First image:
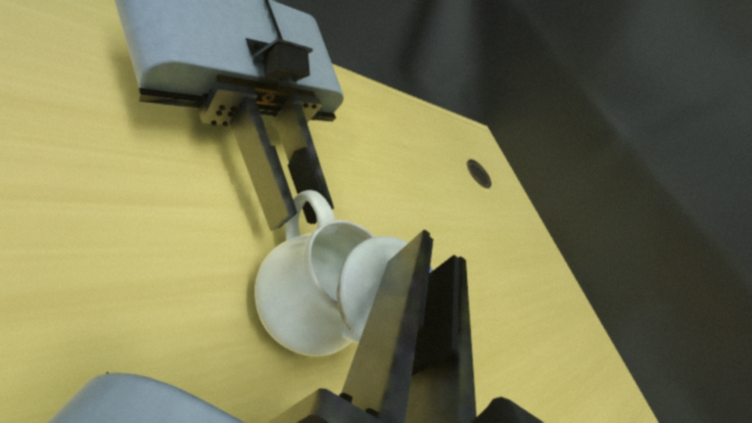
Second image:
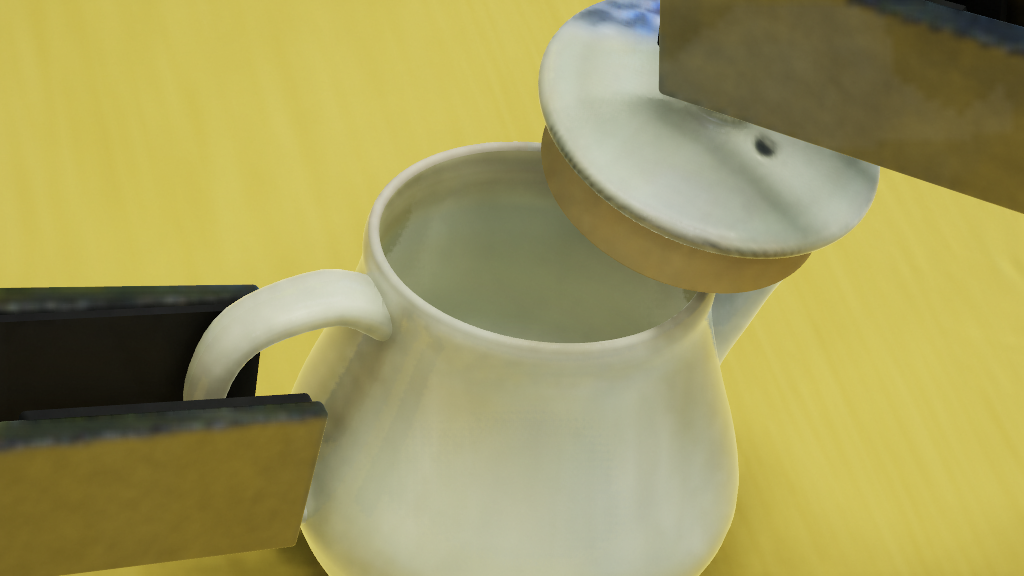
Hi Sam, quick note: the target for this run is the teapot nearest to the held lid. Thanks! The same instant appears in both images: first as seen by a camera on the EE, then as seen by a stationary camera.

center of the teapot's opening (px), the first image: [354, 263]
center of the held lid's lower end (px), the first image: [378, 296]
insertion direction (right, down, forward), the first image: [-0.58, 0.51, 0.64]
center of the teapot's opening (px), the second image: [543, 239]
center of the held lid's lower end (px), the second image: [680, 184]
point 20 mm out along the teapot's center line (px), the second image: [557, 146]
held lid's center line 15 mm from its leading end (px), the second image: [708, 125]
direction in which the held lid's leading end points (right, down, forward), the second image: [-0.29, 0.66, 0.69]
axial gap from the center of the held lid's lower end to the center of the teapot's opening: 9 mm
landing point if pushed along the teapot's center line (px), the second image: [673, 225]
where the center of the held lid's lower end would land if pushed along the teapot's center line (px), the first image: [369, 301]
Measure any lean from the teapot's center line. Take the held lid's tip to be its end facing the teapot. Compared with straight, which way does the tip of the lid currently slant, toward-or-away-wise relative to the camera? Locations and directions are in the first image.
Away from the camera
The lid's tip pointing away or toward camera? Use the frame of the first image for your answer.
away
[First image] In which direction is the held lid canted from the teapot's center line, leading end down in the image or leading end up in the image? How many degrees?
up, 4°
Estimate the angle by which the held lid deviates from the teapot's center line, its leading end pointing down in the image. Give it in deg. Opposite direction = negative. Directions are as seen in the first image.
-4
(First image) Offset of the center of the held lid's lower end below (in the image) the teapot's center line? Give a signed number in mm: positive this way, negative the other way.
+24
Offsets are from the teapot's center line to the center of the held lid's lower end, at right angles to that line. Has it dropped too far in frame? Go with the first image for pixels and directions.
Yes
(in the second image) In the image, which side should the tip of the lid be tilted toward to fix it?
Right
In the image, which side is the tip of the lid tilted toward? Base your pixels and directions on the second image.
Left
